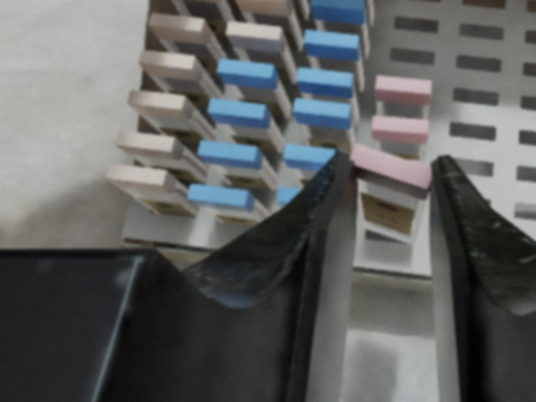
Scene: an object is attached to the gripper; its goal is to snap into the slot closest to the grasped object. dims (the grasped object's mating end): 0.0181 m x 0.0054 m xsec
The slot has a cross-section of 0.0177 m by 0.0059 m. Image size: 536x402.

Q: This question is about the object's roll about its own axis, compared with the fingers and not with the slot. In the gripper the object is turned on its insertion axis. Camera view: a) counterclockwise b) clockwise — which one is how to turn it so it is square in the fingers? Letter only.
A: a
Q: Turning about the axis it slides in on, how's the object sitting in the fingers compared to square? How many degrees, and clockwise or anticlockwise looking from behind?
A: 18 degrees clockwise
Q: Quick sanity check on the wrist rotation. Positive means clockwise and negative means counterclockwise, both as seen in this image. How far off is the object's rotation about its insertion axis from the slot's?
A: 12°
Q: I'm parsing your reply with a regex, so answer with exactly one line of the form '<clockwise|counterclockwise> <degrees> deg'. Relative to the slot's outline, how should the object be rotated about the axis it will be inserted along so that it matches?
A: counterclockwise 12 deg
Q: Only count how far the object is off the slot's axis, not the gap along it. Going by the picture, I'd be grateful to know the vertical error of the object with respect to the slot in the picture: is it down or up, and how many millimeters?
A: Down, 3.2 mm
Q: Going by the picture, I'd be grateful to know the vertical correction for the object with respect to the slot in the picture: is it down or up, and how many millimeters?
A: Up, 3.2 mm
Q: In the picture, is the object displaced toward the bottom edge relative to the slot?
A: Yes
